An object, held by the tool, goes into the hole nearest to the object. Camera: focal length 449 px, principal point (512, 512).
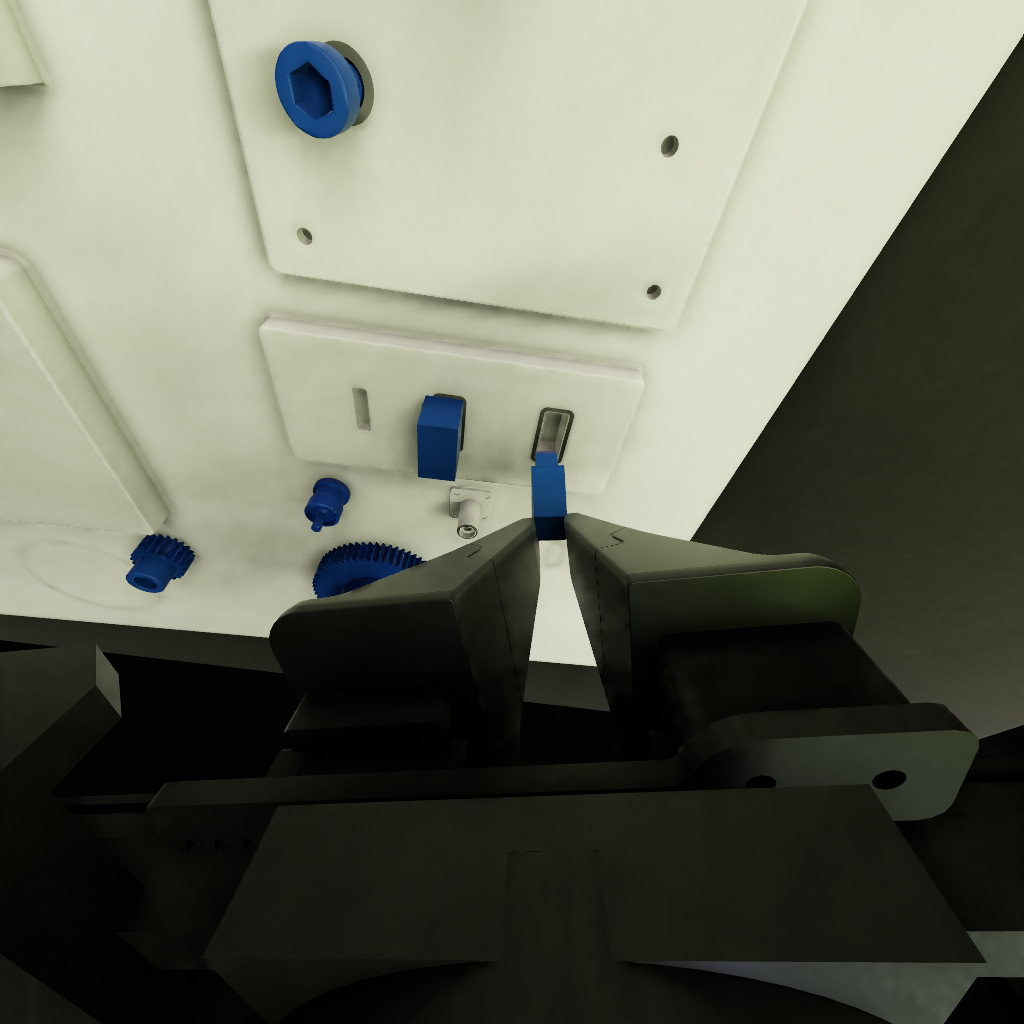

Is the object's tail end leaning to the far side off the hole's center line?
No
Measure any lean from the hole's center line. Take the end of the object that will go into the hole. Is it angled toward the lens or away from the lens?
Away from the lens
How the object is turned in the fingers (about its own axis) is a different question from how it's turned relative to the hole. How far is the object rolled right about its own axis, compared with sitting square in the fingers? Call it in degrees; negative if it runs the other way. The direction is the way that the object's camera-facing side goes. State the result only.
7
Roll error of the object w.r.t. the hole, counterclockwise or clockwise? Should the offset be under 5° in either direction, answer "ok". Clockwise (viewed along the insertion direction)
Counterclockwise
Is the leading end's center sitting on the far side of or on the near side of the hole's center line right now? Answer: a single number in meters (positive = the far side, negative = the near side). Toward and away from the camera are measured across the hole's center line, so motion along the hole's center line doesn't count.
0.0040
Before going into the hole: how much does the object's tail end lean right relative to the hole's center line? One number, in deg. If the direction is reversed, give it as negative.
2
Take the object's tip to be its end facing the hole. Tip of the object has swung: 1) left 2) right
1
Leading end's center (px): (545, 474)
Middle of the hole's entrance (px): (551, 437)
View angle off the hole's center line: 37°
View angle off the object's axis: 37°
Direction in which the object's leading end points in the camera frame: [0.00, -0.67, 0.74]
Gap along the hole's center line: 0.0143 m
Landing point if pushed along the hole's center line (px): (544, 447)
